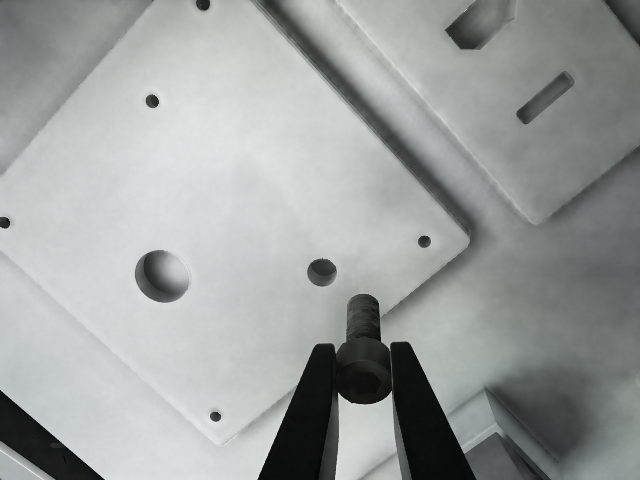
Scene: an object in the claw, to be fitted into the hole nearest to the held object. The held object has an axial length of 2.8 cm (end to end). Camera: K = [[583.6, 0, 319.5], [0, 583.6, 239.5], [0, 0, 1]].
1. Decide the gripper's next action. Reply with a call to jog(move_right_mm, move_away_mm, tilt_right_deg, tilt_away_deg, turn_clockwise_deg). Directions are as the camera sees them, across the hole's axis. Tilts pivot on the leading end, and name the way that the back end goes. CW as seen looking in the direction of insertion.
jog(-12.2, 2.7, -2, -12, 0)
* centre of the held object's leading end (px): (363, 305)
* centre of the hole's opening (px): (322, 272)
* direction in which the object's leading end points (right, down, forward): [0.06, -0.49, 0.87]
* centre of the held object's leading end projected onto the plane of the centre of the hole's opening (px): (363, 268)
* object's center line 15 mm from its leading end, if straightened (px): (362, 331)
